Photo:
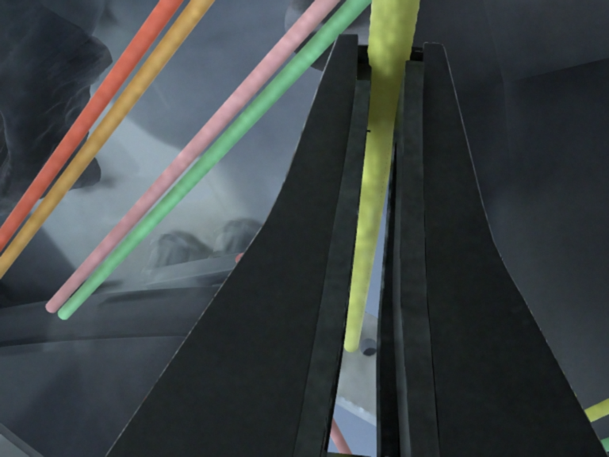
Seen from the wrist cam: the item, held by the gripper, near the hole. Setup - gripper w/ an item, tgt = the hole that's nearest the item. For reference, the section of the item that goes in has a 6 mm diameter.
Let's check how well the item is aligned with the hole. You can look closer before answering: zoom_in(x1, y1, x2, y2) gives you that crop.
zoom_in(300, 290, 400, 390)
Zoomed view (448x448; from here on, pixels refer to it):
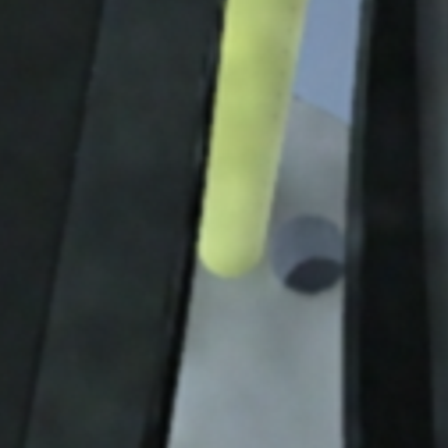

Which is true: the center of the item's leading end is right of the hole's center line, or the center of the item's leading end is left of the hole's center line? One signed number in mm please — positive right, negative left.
-7

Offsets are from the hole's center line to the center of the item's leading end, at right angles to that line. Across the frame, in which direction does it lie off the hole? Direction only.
left

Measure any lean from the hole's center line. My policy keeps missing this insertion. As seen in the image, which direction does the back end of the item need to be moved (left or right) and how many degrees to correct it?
Left, 6 degrees

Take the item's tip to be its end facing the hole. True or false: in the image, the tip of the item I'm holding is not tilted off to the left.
False

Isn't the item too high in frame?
Yes

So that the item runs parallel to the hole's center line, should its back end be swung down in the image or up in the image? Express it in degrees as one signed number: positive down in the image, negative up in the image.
-3

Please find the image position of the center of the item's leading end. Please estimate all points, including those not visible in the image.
x=230, y=244

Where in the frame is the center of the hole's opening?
x=309, y=254

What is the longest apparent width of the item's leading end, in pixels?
67 px

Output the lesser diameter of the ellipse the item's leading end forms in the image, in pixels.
65 px

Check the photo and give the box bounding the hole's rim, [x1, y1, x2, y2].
[268, 215, 349, 293]

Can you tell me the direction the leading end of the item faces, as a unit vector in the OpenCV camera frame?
[0.03, 0.34, 0.94]

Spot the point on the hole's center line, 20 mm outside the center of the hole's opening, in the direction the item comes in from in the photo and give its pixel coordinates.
x=294, y=198

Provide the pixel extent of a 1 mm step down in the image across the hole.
11.0

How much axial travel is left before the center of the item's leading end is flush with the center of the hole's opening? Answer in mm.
Can't tell exactly from nearly end-on: about 0 to 25 mm. A look from the side would settle it.

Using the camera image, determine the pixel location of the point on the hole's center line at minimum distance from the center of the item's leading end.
x=307, y=249

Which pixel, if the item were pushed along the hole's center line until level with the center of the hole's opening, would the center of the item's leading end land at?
x=231, y=249
